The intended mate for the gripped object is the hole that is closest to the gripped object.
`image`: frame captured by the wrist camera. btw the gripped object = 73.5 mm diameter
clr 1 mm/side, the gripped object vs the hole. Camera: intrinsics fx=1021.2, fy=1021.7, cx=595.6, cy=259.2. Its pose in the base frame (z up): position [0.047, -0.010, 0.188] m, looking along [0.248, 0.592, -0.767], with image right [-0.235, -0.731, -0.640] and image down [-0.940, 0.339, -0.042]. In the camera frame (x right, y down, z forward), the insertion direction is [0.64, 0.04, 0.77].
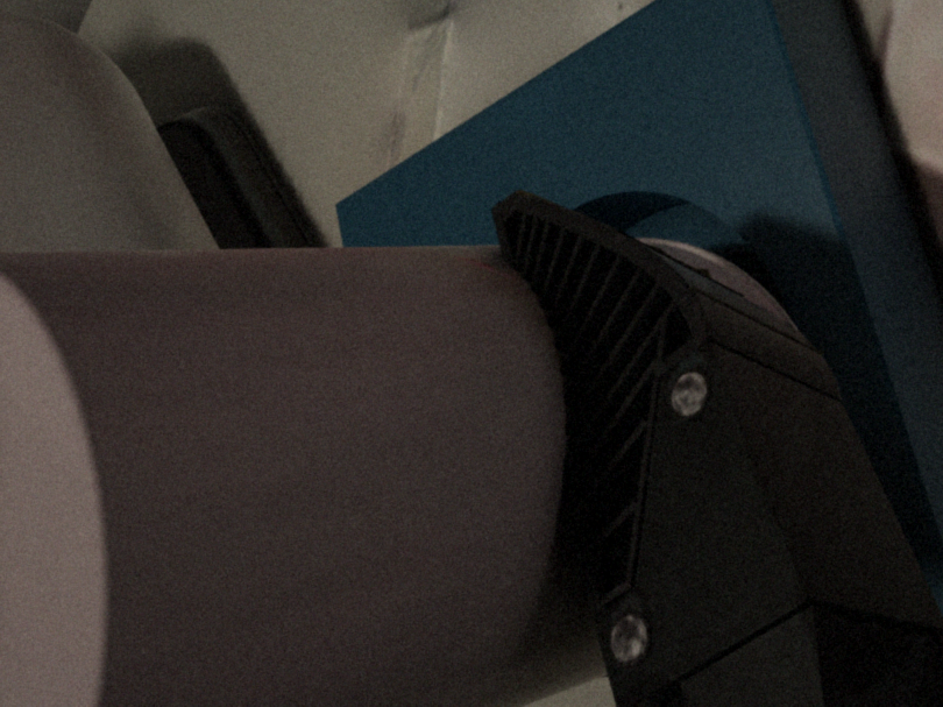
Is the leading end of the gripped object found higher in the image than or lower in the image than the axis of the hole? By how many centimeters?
lower, 0.95 cm
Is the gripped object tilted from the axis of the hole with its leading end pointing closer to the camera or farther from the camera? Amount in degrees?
farther, 6 degrees
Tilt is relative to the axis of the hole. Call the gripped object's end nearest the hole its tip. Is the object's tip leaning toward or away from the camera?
It's leaning away from the camera.
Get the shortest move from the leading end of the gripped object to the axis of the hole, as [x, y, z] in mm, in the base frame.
[10.2, 3.7, 0.0]
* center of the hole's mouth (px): (628, 387)
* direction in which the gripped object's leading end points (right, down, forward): [0.56, 0.05, 0.83]
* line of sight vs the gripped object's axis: 32 degrees
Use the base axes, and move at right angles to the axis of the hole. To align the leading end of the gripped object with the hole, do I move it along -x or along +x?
+x
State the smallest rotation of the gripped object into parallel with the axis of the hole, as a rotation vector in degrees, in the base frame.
[-6, 1, 0]
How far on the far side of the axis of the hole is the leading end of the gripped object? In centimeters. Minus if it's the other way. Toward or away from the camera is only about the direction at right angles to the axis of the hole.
-0.53
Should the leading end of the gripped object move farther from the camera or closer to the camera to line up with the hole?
farther
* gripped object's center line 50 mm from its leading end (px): (463, 468)
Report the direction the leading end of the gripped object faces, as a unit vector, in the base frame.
[0.03, 0.10, -0.99]
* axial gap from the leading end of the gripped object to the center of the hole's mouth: 0.39 cm
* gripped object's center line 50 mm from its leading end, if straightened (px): (437, 467)
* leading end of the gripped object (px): (644, 436)
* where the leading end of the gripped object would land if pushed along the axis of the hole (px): (656, 434)
